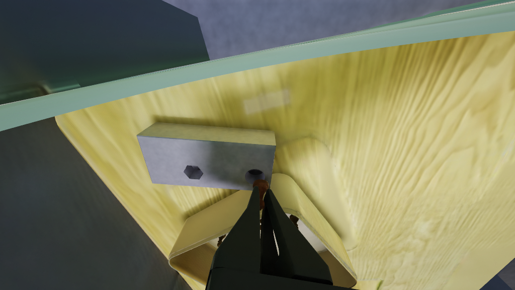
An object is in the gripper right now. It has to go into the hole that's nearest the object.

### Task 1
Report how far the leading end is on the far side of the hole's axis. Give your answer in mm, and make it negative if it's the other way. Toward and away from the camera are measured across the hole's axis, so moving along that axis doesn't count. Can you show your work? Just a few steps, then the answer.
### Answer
Leading end at (260, 183), hole at (254, 177)
Gap along the axis ≈ 5.0 mm
Pushed straight in, it lands at (261, 180)
Its miss has a component of 3.0 px away from the camera
Scale that way ≈ 0.78 px/mm
Offset = 3.0 / 0.78 = 3.8 mm
Answer: 3.8
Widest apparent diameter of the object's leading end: 16 px
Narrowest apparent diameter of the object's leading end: 9 px
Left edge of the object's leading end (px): (252, 183)
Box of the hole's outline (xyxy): [244, 169, 264, 184]
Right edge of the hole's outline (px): (264, 177)
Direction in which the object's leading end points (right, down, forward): [0.09, -0.67, 0.74]
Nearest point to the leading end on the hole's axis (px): (254, 180)
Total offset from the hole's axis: 7.3 mm
